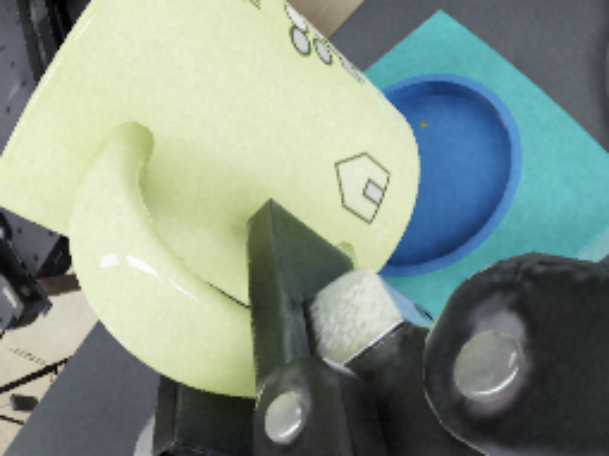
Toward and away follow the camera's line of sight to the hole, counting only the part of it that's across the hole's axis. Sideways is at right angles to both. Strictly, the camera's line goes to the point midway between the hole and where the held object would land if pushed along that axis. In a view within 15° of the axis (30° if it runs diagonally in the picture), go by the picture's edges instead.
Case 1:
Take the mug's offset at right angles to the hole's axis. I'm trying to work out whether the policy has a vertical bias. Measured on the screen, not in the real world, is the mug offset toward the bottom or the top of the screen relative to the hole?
Bottom

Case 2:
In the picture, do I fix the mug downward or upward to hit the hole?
Fix it upward in the picture.

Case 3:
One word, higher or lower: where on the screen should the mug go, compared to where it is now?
higher

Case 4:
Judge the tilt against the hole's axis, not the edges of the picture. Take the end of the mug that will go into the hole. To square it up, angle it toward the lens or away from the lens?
Away from the lens

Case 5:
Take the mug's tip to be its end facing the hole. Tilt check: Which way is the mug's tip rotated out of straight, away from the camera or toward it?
The tip is rotated 7° toward the camera.

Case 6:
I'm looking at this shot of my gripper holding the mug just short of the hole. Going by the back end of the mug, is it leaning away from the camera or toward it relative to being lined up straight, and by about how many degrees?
Away from the camera, 7°
